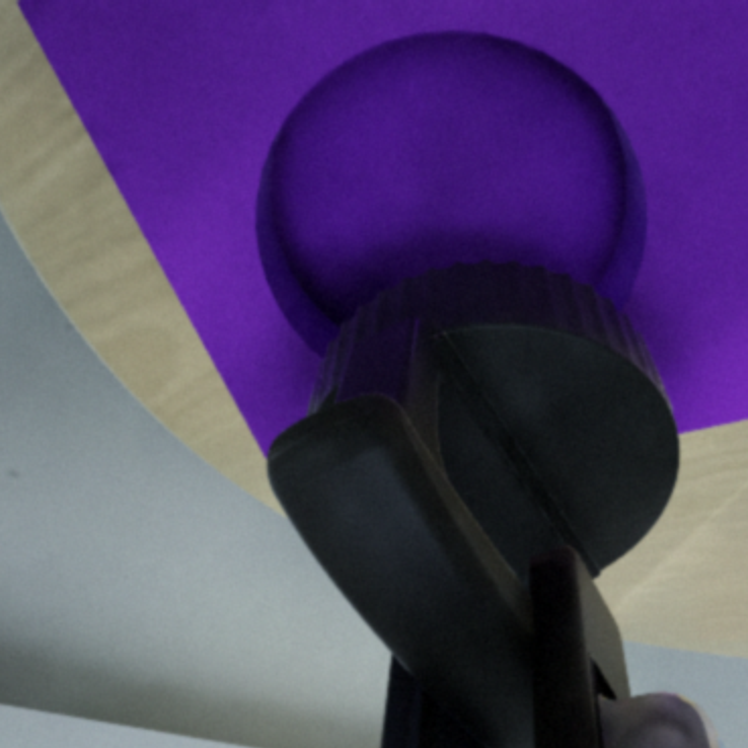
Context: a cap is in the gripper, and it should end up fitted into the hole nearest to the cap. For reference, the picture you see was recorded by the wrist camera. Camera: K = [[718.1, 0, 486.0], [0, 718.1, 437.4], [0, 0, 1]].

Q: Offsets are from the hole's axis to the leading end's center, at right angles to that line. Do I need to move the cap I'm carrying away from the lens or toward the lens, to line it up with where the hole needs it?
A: I need to move it toward the lens.
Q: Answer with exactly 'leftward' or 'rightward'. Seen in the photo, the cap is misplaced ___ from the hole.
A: rightward
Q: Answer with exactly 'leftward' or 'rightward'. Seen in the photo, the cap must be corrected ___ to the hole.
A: leftward
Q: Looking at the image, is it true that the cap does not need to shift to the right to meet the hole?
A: Yes
